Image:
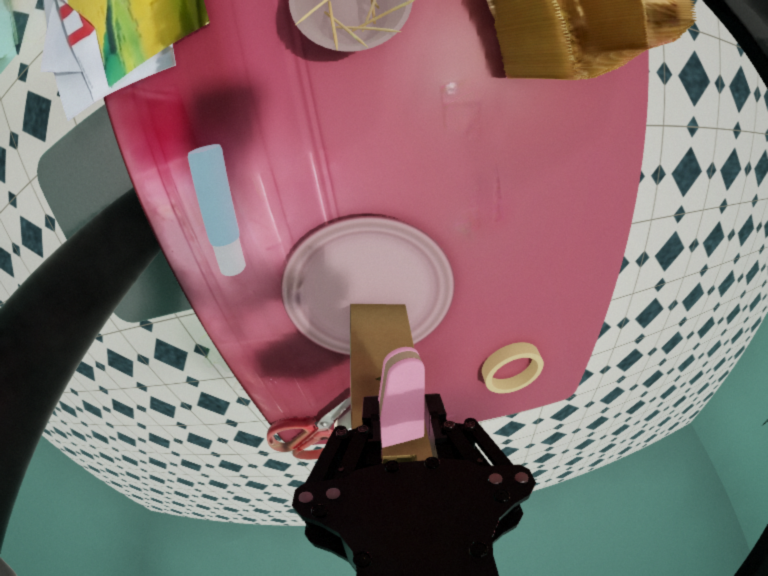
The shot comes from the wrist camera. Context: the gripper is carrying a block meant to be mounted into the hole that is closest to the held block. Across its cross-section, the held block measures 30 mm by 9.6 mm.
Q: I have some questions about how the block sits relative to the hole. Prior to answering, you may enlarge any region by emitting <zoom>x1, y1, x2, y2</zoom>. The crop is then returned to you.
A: <zoom>250, 290, 460, 500</zoom>
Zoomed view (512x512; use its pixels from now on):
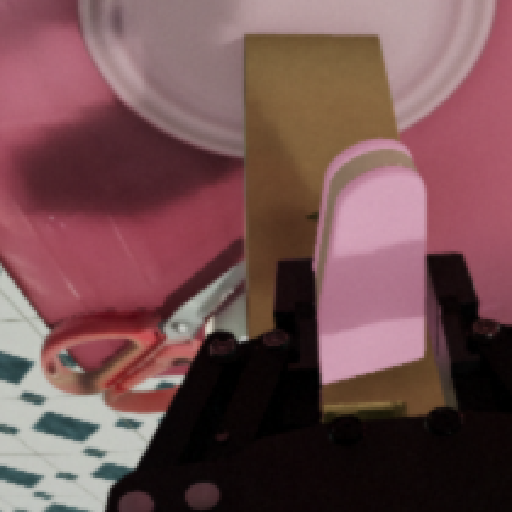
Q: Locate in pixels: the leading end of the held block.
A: [362, 358]
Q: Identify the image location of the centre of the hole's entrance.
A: [345, 424]
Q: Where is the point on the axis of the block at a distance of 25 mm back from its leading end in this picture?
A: [366, 311]
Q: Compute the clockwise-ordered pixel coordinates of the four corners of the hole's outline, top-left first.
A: [280, 406], [405, 400], [412, 441], [282, 448]
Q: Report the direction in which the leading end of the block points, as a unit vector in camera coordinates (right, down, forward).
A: [-0.01, 0.78, 0.62]
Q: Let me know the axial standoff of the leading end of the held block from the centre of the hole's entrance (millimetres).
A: 11
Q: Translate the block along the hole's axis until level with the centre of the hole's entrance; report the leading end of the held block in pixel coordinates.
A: [357, 376]
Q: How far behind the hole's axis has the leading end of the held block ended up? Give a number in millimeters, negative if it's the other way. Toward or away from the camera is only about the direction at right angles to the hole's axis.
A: 15
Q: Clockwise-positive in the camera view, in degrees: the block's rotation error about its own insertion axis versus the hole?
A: -11°
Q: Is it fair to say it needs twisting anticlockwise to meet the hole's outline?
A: No
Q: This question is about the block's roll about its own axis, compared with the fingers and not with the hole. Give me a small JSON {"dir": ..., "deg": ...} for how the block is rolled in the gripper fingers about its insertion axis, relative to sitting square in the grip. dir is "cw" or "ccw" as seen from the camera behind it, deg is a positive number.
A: {"dir": "ccw", "deg": 13}
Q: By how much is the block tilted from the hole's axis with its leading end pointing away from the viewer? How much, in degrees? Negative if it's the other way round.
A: 3
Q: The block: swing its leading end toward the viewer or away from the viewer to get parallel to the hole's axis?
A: toward
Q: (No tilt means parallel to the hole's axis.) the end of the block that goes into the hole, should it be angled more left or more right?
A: left
